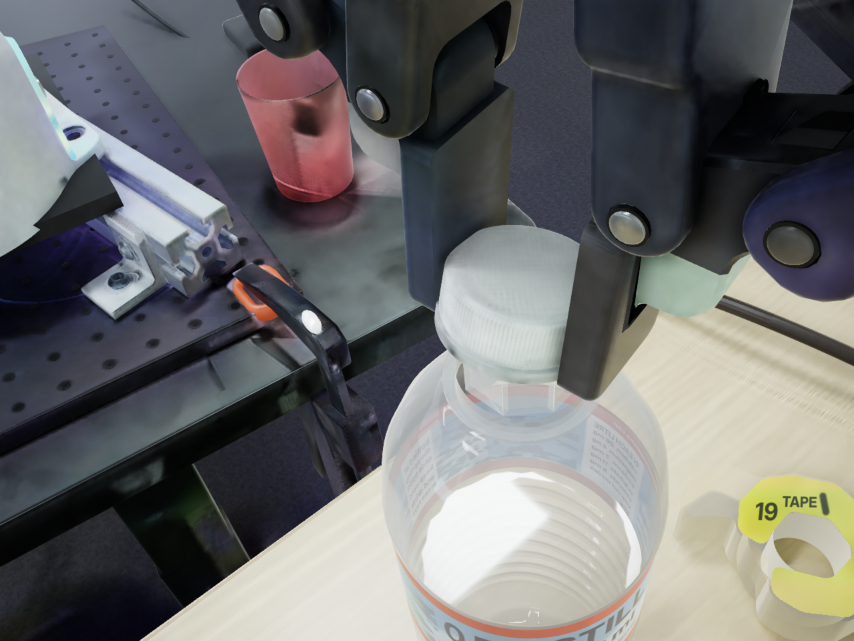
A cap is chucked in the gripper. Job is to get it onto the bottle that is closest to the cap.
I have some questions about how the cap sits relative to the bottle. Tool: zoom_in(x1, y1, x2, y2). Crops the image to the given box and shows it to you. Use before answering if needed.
zoom_in(430, 240, 650, 460)
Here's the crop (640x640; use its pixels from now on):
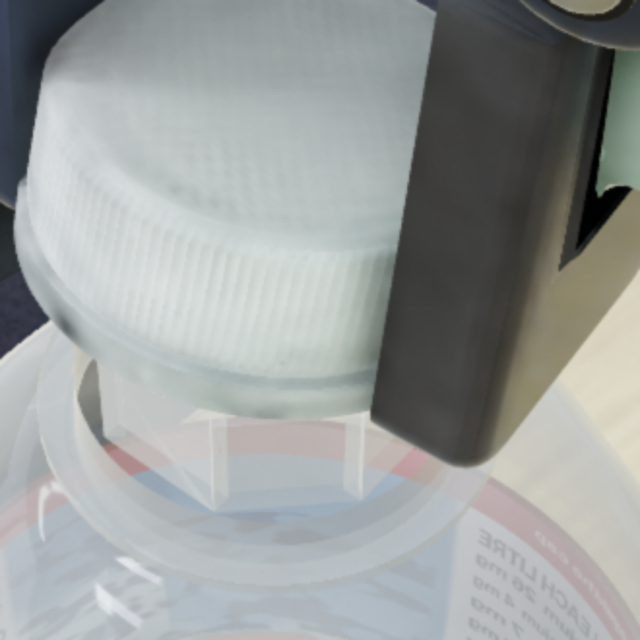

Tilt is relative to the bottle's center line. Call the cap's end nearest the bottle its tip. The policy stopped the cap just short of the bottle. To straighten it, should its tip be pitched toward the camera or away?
Its tip should be pitched away from the camera.

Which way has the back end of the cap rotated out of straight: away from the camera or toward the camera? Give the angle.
Away from the camera, 7°

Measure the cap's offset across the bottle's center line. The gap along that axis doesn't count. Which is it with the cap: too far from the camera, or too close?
Too close to the camera, 1 mm.
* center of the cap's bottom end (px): (251, 248)
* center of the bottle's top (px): (268, 282)
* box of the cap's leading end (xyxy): [13, 99, 488, 421]
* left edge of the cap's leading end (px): (14, 221)
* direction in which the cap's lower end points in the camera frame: [-0.08, 0.74, 0.67]
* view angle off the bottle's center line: 41 degrees
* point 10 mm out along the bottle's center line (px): (268, 172)
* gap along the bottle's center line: 5 mm
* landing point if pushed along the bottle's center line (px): (252, 298)
